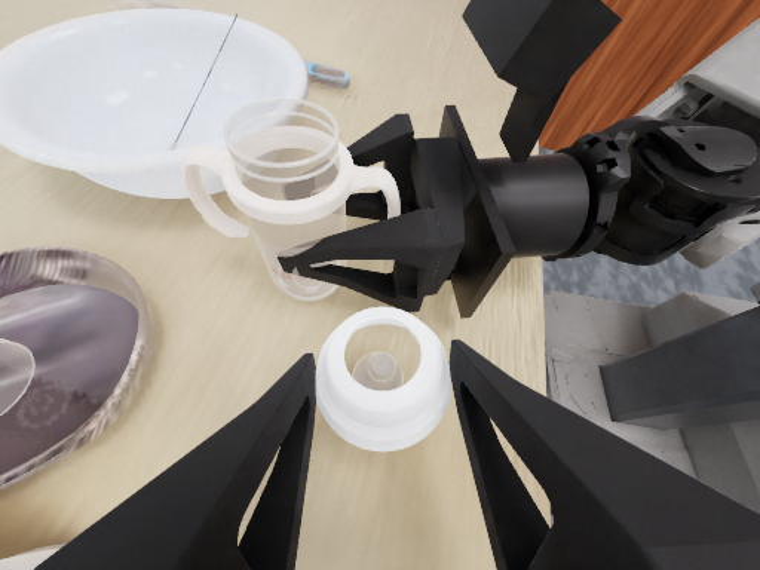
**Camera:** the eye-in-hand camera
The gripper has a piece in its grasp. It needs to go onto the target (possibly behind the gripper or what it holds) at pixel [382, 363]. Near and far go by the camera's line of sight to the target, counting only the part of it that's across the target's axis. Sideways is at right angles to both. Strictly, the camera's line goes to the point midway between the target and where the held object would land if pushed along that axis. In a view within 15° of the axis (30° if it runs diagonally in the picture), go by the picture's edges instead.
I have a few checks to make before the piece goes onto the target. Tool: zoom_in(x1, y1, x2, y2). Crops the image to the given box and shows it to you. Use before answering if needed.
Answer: zoom_in(280, 260, 510, 490)
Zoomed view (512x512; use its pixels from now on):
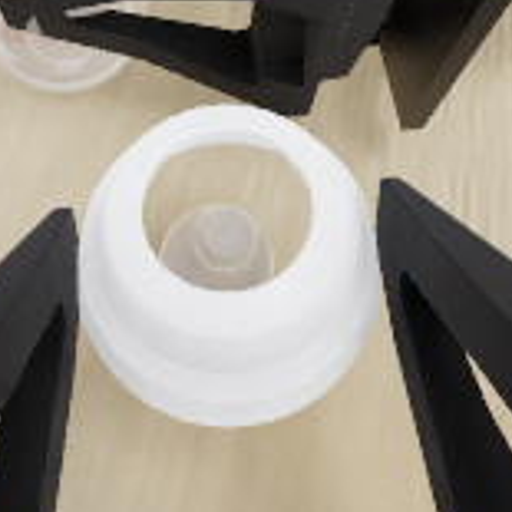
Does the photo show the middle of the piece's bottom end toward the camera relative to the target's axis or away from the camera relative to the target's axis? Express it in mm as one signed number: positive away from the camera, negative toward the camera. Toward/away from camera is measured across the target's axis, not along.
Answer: -7
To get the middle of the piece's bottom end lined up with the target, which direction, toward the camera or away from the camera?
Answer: away
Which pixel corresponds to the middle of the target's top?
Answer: [227, 230]
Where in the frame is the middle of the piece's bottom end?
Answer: [227, 260]
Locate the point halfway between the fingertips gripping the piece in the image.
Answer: [226, 219]
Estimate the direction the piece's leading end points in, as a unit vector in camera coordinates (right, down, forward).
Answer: [0.01, 0.59, 0.81]
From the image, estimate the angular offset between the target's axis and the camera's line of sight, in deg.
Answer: 17
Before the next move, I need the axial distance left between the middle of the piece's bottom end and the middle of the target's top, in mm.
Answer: 7
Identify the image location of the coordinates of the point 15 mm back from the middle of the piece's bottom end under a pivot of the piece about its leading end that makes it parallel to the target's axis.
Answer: [237, 236]
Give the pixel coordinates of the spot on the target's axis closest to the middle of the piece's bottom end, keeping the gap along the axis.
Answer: [231, 219]
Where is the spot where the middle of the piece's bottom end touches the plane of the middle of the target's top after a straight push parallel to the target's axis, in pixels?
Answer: [224, 269]
